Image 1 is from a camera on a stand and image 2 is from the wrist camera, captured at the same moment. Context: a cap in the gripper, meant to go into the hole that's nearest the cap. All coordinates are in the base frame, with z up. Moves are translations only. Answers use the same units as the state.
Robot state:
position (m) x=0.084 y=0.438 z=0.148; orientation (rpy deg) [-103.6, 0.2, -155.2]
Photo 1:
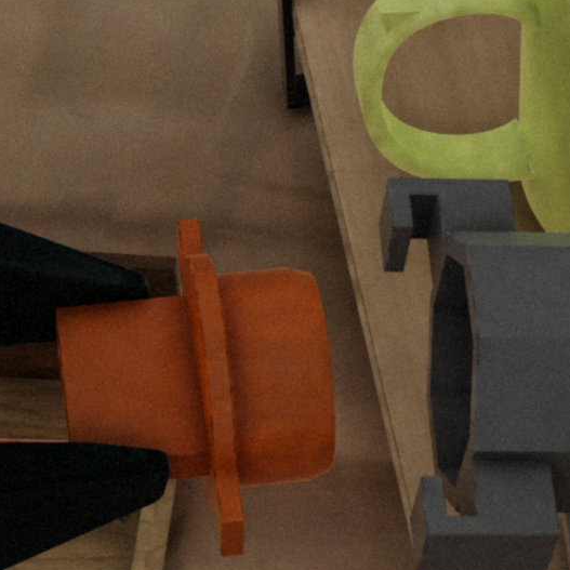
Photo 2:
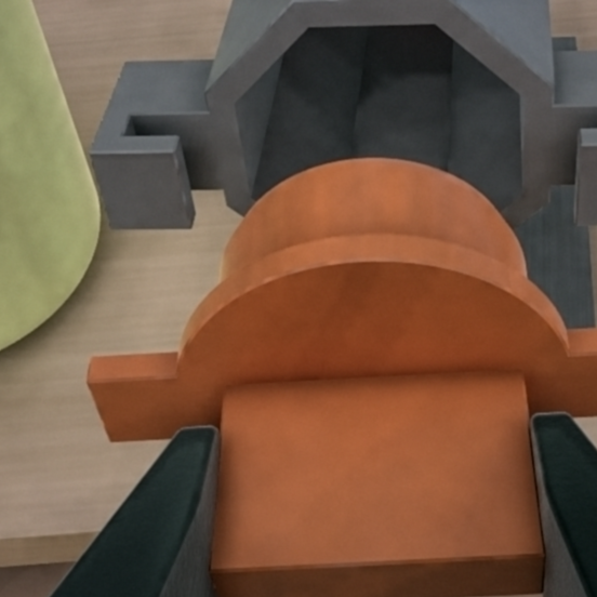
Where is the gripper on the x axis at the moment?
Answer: 0.084 m

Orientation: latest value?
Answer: [-103.6, 0.2, -155.2]
